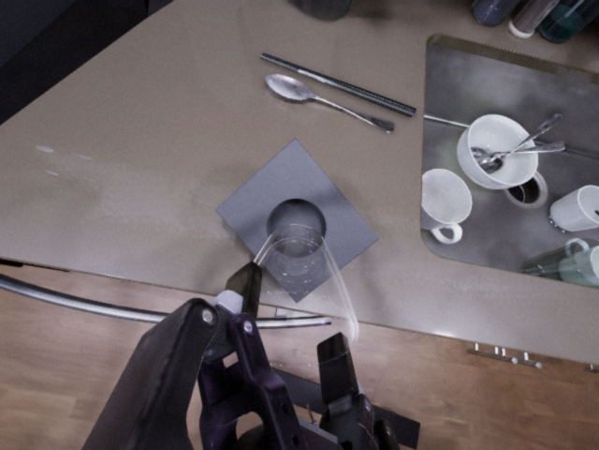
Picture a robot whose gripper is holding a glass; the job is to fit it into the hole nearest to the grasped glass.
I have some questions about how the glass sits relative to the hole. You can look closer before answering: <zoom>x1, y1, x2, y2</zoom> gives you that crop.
<zoom>200, 150, 430, 380</zoom>
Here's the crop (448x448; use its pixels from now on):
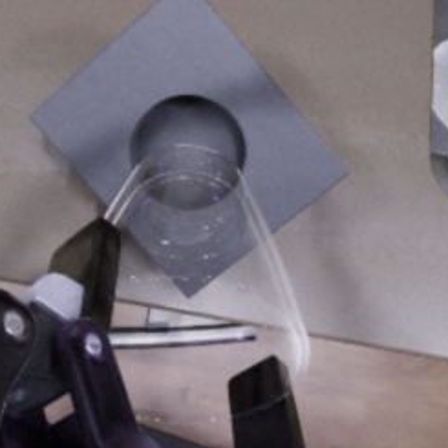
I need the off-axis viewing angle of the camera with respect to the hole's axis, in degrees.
11°
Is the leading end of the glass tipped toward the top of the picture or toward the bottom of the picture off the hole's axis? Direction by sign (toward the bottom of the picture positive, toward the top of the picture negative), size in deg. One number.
-27
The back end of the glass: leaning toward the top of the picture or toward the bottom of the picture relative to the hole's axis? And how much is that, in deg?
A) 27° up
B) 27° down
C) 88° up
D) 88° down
B
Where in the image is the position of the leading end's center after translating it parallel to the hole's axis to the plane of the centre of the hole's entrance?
(191, 173)
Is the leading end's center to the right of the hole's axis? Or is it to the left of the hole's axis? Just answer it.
Right
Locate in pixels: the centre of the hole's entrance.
(187, 153)
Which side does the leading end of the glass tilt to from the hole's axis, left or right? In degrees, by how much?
Left, 3°
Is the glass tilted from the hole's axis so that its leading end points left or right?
Left
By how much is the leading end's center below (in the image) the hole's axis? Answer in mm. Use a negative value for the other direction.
+9
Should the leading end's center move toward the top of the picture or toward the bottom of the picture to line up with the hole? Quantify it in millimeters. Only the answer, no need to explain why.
Up, 9 mm
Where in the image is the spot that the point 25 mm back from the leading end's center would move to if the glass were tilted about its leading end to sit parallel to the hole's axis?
(180, 204)
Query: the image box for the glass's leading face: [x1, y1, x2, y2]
[131, 143, 241, 228]
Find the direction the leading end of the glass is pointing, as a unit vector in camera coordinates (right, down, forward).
[0.01, -0.59, 0.81]
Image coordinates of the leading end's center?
(186, 188)
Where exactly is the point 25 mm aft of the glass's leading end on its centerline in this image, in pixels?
(184, 232)
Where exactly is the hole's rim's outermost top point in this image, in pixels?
(187, 94)
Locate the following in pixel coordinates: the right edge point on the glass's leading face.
(242, 187)
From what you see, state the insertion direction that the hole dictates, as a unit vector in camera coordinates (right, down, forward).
[0.07, -0.15, 0.99]
